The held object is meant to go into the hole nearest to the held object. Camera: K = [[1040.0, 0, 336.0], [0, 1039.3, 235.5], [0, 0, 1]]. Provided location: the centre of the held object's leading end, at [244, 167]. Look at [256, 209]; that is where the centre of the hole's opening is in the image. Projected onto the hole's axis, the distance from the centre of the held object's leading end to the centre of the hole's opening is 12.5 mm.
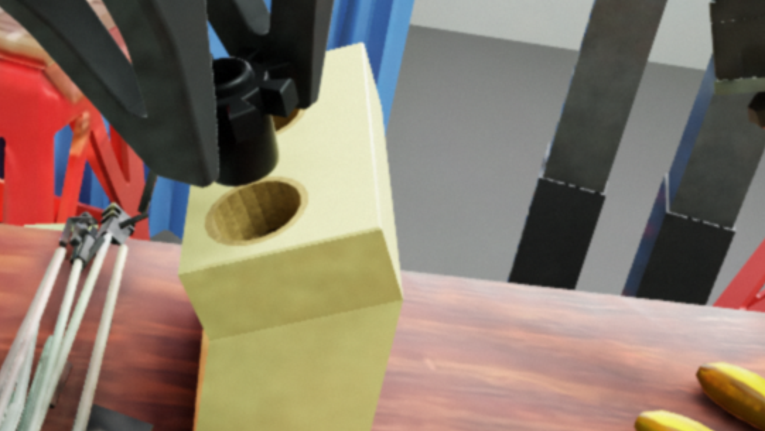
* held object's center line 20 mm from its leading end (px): [217, 72]
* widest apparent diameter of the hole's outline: 94 px
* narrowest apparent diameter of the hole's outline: 53 px
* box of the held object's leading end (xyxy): [208, 146, 280, 189]
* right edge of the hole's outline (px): [299, 193]
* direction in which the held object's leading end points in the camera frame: [0.18, 0.78, 0.60]
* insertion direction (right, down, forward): [0.26, 0.75, 0.61]
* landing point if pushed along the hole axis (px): [264, 219]
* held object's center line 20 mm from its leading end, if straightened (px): [208, 75]

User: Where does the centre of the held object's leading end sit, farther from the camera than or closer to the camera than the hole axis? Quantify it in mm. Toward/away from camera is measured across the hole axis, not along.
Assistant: closer, 4.0 mm

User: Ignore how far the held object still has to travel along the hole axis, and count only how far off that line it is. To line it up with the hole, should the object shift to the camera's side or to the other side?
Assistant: the other side

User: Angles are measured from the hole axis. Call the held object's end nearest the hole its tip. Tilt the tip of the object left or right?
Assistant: Right

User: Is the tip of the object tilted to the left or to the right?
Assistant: The tip is tilted to the left.
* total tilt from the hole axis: 5 degrees
